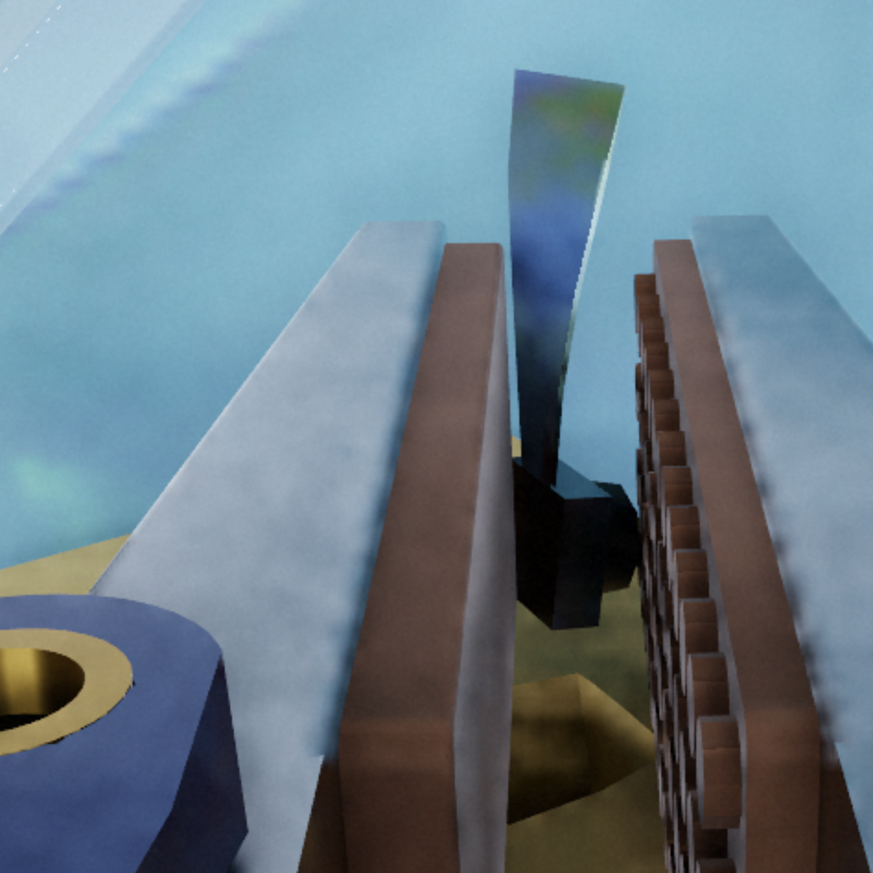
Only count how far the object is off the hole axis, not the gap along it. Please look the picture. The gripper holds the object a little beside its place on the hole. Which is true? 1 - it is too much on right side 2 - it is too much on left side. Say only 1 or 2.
1
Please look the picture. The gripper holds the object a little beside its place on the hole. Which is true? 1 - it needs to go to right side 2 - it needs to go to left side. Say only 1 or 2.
2
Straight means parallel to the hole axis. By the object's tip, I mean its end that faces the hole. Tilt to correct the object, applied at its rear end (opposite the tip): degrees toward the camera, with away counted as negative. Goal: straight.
3°
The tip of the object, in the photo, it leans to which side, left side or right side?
left
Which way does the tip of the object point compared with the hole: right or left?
Left
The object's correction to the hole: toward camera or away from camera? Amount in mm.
Toward camera, 7 mm.
